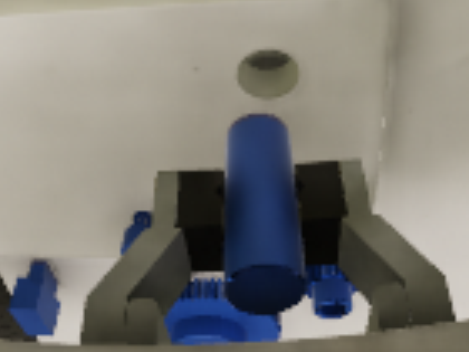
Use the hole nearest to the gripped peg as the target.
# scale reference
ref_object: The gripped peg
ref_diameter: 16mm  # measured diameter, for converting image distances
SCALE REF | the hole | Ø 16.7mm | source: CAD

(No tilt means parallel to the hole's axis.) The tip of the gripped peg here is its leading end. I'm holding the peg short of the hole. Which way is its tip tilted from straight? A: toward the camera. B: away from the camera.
B

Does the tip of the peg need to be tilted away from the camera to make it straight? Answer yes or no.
no

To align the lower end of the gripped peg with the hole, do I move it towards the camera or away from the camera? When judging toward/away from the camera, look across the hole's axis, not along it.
towards

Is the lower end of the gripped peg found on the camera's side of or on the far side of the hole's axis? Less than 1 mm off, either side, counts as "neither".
far side

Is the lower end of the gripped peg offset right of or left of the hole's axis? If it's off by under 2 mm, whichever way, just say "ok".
left

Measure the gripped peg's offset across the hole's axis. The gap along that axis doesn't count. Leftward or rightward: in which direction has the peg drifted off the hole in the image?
Leftward
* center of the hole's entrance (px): (267, 75)
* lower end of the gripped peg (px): (258, 137)
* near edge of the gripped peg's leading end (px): (257, 111)
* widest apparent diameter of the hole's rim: 63 px
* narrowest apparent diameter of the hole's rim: 49 px
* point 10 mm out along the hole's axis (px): (268, 99)
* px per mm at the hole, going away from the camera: 2.9
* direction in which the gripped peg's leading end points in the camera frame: [0.01, -0.47, 0.88]
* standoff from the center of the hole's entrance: 19 mm
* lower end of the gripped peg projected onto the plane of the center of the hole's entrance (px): (257, 88)
